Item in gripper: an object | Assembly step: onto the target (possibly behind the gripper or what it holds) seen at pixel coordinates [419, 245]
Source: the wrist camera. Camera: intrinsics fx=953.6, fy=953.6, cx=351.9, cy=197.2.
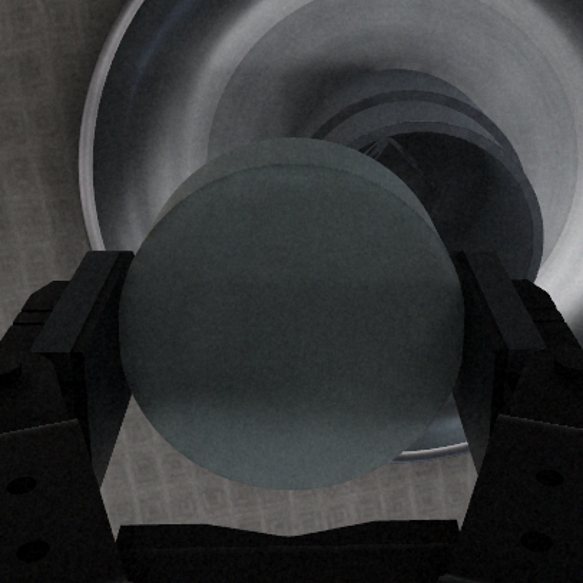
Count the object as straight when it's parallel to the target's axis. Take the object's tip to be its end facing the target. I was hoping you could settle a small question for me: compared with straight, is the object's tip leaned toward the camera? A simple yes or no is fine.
No
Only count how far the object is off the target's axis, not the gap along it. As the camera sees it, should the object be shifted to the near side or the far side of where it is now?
the near side
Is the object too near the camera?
No
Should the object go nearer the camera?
Yes
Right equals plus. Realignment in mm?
22.5 mm
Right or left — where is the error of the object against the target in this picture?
Left
